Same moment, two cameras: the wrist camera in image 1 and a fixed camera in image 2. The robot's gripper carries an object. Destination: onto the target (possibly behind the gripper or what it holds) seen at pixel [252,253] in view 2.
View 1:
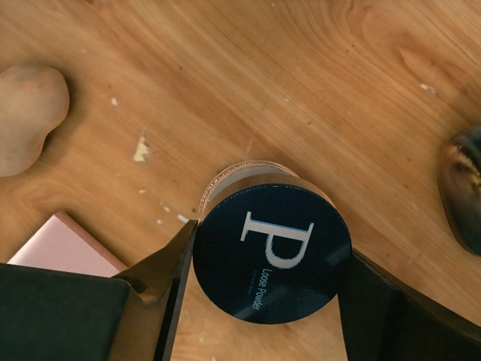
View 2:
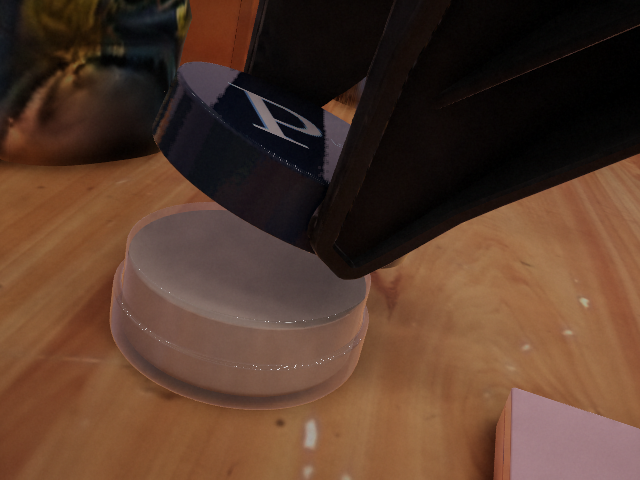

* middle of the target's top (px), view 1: (261, 224)
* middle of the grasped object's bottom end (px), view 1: (269, 242)
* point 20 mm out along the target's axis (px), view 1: (269, 232)
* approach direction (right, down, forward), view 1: [-0.11, -0.06, 0.99]
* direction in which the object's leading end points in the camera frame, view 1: [-0.01, -0.32, 0.95]
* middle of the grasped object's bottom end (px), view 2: (284, 185)
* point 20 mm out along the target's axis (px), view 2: (268, 174)
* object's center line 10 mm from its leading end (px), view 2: (305, 148)
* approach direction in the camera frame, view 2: [-0.21, 0.88, 0.42]
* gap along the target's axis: 17 mm
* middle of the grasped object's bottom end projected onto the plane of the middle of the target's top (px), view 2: (271, 251)
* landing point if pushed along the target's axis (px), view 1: (263, 234)
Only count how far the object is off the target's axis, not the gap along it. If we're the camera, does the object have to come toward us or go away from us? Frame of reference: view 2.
toward us
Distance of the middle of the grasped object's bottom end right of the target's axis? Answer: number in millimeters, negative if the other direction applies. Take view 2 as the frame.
4
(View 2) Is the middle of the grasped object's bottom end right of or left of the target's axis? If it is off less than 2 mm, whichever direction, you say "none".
right
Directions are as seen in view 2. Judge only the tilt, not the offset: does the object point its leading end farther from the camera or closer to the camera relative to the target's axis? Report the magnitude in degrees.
closer, 3 degrees
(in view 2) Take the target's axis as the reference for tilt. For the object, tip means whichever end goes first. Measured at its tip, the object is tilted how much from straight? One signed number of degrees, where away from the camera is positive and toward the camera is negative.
-3°
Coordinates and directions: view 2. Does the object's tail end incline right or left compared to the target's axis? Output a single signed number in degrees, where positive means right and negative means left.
16
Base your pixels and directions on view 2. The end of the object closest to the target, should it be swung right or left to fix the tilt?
It should be swung right.
